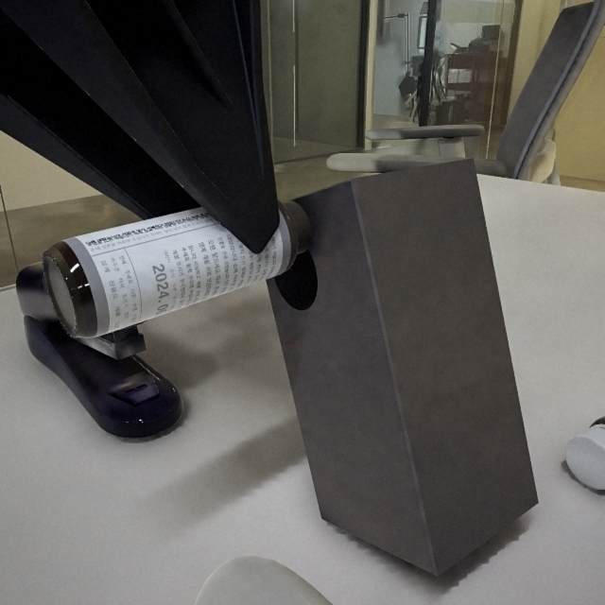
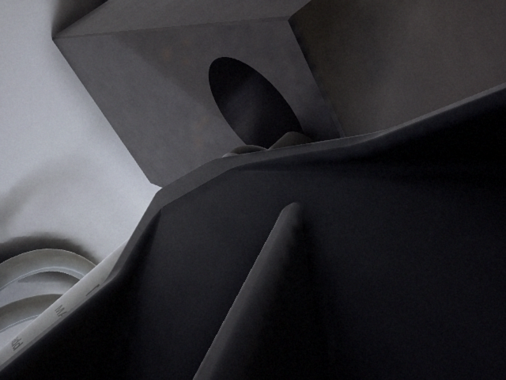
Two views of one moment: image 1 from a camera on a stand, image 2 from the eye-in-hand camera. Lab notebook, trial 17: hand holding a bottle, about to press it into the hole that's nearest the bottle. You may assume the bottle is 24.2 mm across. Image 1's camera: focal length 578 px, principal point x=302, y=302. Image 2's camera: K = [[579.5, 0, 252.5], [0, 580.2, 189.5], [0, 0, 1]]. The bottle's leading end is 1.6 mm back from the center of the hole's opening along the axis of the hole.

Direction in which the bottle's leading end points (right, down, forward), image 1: [0.77, -0.30, 0.56]
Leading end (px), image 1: x=294, y=227
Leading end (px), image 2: x=316, y=168
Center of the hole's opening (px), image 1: x=293, y=272
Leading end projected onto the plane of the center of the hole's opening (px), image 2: x=322, y=162

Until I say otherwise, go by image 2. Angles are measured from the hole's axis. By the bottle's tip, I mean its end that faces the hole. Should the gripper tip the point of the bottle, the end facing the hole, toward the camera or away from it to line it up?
Away from it

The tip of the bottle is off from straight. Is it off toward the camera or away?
toward
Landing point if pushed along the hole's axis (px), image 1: x=298, y=226
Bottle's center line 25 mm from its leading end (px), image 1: x=223, y=247
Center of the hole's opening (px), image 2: x=255, y=116

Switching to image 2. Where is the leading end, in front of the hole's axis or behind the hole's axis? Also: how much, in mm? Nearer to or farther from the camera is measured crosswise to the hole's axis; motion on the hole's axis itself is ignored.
In front, 7.5 mm

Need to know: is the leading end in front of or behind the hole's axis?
In front
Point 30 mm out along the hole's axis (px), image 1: x=208, y=294
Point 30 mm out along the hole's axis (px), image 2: x=131, y=221

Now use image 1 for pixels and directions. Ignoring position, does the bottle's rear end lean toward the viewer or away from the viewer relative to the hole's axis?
Toward
